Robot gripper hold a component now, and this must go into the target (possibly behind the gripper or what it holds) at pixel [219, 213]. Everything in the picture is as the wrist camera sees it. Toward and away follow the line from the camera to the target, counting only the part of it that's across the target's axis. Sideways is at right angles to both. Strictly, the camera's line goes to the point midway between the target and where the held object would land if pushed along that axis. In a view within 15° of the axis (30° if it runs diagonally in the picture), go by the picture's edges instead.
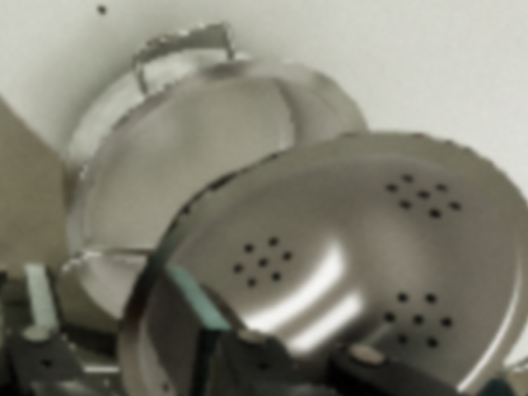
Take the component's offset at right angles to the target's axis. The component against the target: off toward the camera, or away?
away
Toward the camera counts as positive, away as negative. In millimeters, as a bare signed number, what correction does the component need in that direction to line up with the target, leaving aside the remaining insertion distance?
4.1
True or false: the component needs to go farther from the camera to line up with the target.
False
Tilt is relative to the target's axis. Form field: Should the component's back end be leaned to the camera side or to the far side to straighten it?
The back end should be leaned 6° to the far side.
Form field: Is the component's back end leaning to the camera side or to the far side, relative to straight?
The back end leans 6° to the camera side.
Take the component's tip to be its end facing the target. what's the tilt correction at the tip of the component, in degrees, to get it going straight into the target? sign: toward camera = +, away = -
+6°
